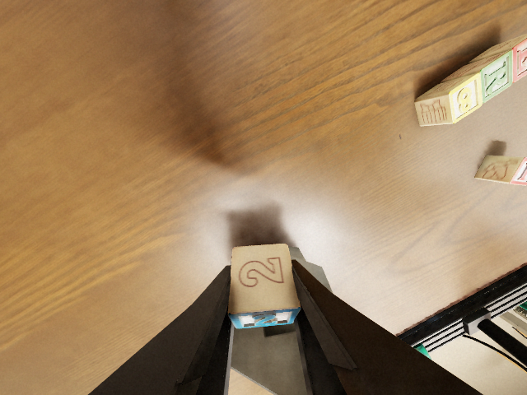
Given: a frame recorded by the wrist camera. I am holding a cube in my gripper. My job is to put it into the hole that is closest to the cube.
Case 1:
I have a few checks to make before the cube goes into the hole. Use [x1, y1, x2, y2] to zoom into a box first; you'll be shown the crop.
[200, 230, 360, 390]
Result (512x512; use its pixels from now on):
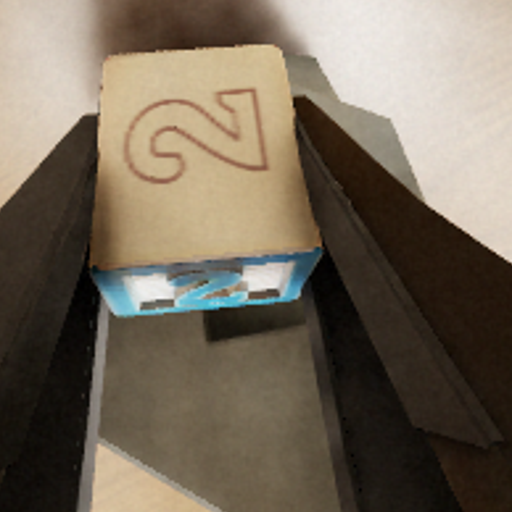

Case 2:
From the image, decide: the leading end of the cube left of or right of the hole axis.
Left

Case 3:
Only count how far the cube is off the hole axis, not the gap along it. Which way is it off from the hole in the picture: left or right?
Left

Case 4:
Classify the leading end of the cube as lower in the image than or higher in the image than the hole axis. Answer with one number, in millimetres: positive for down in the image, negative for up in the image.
+2.9

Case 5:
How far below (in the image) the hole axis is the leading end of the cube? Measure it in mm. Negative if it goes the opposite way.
+2.9

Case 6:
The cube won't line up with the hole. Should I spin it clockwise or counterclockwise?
Spin it 4° counterclockwise.

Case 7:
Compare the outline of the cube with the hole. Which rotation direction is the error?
Clockwise

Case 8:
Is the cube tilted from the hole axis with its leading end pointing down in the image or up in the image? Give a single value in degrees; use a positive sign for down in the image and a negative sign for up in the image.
0
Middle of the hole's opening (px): [262, 244]
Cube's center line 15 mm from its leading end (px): [200, 177]
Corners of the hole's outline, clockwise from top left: [187, 183], [308, 164], [351, 315], [205, 343]
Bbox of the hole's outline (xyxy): [187, 164, 351, 343]
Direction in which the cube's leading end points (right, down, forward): [0.00, 0.74, 0.68]
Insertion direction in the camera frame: [-0.01, 0.74, 0.67]
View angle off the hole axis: 15°
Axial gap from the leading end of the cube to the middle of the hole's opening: 34.1 mm
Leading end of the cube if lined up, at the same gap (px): [278, 190]
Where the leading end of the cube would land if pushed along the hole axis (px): [199, 258]
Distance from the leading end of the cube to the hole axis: 14.9 mm
